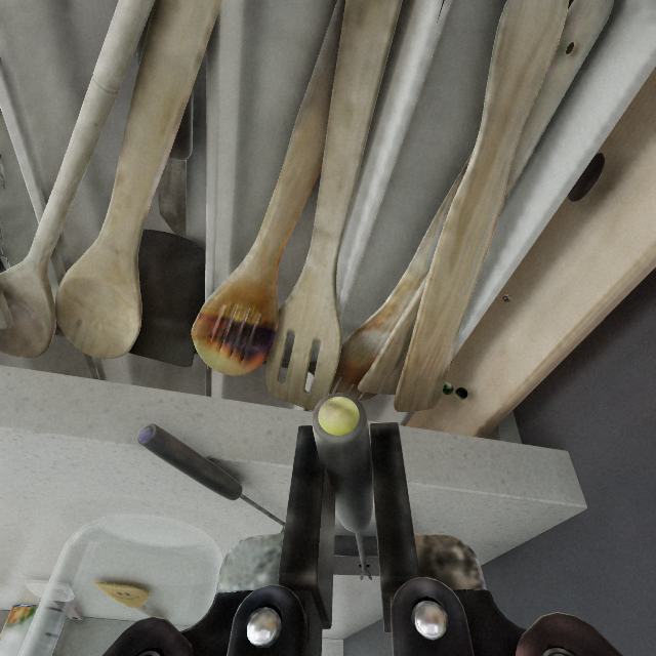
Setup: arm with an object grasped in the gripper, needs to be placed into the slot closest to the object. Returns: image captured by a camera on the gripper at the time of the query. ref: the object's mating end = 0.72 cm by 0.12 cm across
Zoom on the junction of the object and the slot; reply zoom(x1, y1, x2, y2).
zoom(320, 530, 430, 640)
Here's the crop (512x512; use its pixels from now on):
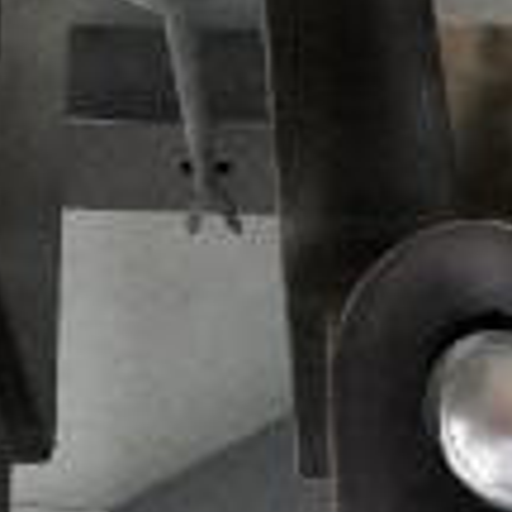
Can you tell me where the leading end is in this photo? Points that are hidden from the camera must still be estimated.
(215, 231)
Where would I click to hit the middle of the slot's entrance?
(204, 169)
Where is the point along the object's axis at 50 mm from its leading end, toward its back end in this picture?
(204, 167)
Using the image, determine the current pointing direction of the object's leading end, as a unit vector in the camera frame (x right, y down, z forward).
[0.09, 0.60, 0.80]
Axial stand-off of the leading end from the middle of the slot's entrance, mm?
Can't tell exactly when looking along the axis: roughly 2 to 36 mm. A side view would help.
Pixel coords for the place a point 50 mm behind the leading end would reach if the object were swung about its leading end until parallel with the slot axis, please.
(214, 258)
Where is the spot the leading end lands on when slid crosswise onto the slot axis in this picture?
(204, 173)
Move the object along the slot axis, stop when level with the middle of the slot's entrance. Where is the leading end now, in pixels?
(215, 223)
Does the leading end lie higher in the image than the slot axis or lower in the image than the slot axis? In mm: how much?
Lower, 6.6 mm
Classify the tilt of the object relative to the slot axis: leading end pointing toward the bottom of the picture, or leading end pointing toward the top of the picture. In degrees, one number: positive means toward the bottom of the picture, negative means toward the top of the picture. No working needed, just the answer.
10
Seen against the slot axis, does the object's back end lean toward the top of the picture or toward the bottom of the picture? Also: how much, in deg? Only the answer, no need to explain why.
Up, 10°
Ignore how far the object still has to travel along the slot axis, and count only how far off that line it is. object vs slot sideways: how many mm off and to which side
1.2 mm, right
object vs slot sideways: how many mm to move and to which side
1.2 mm, left
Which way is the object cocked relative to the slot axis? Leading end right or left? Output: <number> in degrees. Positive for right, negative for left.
1
